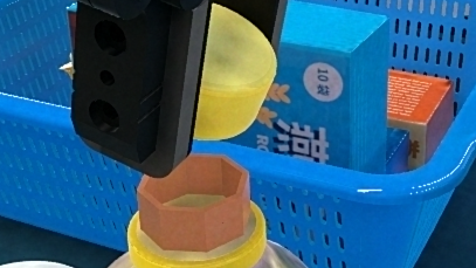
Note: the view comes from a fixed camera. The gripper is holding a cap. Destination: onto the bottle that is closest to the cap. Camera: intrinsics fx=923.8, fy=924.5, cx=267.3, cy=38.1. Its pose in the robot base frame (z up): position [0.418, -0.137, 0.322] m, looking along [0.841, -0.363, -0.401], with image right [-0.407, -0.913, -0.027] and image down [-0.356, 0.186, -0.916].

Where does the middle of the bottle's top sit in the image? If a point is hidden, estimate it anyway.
[193, 180]

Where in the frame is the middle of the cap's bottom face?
[187, 92]

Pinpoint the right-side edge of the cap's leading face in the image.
[255, 106]

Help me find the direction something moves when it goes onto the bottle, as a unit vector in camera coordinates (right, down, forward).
[0.03, 0.92, 0.40]

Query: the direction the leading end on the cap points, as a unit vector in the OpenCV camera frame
[-0.34, 0.77, 0.54]

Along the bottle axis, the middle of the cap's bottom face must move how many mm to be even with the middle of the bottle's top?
21.3 mm

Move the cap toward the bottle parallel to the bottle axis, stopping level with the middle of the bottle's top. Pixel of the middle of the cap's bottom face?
[193, 182]

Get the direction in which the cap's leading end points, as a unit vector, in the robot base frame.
[0.32, 0.26, -0.91]

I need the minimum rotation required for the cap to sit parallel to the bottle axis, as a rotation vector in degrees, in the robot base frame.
[-15, 19, 0]

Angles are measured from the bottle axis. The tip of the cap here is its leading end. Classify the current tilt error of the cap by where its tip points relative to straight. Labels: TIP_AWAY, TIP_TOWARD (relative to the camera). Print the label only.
TIP_AWAY

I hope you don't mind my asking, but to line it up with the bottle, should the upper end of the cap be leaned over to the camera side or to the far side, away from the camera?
Far side

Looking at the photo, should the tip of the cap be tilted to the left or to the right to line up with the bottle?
To the right.

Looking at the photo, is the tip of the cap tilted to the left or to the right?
To the left.

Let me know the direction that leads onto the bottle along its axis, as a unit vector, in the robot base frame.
[0.00, 0.00, -1.00]

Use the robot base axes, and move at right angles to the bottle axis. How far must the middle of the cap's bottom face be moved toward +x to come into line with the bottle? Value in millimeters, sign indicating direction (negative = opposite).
0.5

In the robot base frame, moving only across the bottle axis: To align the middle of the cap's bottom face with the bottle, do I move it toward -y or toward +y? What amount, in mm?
-y, 0.1 mm
